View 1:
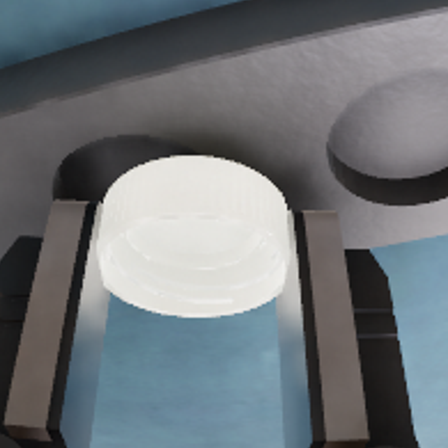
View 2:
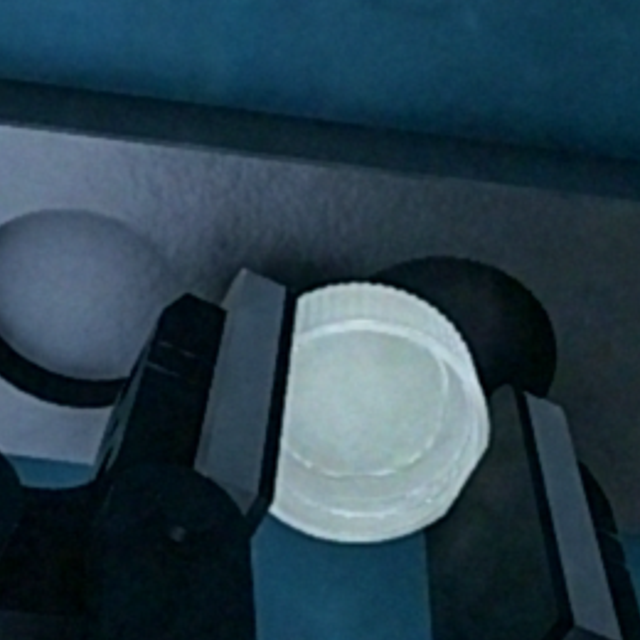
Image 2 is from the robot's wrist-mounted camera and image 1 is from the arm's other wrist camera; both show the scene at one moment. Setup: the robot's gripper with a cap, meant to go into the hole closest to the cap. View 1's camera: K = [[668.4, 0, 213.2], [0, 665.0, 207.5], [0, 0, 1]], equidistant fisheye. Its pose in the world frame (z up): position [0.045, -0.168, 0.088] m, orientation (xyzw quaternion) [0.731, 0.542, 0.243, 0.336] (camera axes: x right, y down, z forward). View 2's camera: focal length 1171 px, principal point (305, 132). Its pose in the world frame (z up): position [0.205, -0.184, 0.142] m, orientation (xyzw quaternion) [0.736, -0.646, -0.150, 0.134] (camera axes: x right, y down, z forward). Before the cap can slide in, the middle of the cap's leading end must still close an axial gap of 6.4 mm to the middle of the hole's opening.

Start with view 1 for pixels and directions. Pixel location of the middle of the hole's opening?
(139, 200)

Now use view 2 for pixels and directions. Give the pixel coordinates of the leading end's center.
(356, 385)

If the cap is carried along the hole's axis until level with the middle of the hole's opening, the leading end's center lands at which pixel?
(356, 356)

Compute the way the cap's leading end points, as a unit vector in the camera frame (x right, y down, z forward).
[0.01, -0.33, 0.94]

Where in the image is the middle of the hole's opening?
(438, 359)

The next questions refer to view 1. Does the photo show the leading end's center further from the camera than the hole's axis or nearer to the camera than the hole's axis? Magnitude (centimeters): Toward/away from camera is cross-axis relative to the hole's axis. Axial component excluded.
Nearer, 0.5 cm

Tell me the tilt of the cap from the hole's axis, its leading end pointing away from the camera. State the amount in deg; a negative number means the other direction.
-4.5

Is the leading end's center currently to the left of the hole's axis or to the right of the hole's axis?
Right

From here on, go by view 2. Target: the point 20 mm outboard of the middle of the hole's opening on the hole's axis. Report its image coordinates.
(449, 459)

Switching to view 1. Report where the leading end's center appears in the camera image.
(195, 212)

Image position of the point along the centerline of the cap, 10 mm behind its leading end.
(193, 266)

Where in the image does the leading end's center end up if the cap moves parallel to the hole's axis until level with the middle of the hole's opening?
(196, 183)

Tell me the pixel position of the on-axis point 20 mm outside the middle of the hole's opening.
(129, 299)
